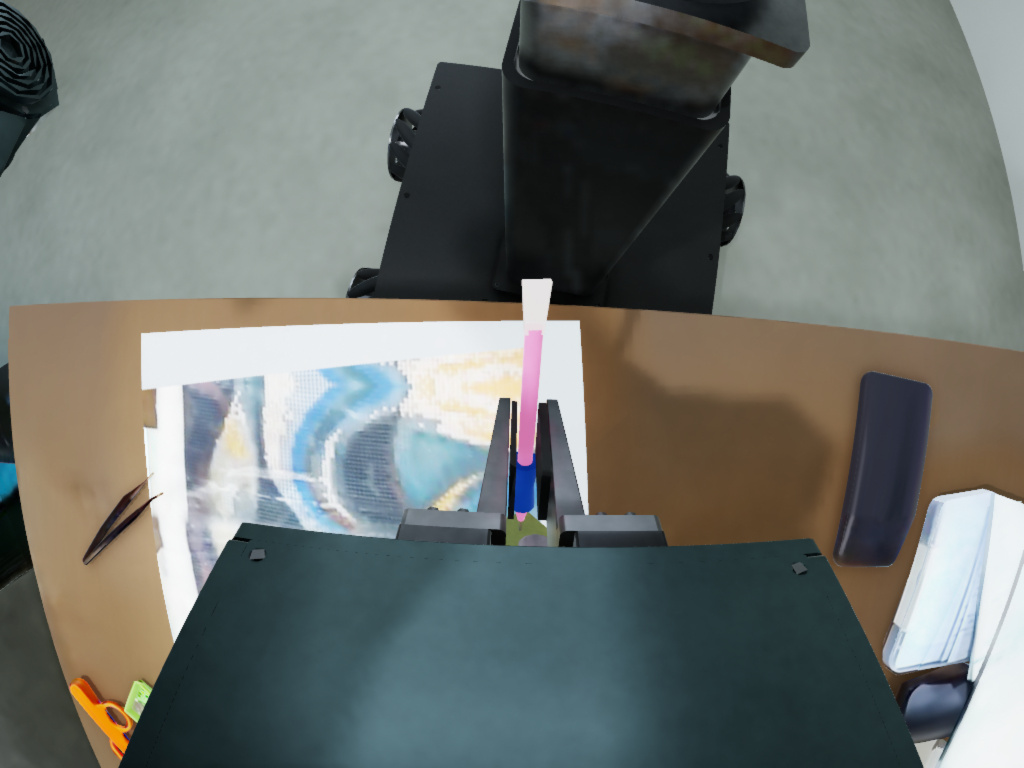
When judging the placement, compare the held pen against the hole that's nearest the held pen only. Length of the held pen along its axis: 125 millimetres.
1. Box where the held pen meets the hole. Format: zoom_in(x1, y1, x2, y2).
zoom_in(430, 420, 590, 580)
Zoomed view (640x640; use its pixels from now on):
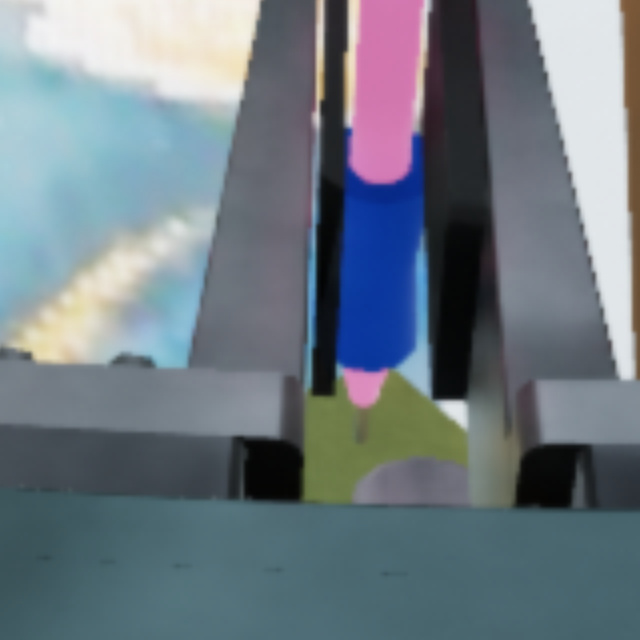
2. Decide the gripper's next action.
Swing the held pen's back end 13.3° away from the viewer, pivoting on its leading end. Move the held pen 0.009 m to the right and 0.004 m away from the viewer. Then guide it straight in.
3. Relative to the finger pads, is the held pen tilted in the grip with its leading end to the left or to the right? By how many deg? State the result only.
0.0°
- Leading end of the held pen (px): (360,437)
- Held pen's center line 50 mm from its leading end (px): (381,133)
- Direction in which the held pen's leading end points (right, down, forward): [-0.03, 0.80, 0.60]
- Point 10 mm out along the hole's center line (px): (432,442)
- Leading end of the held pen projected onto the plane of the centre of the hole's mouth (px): (354,522)
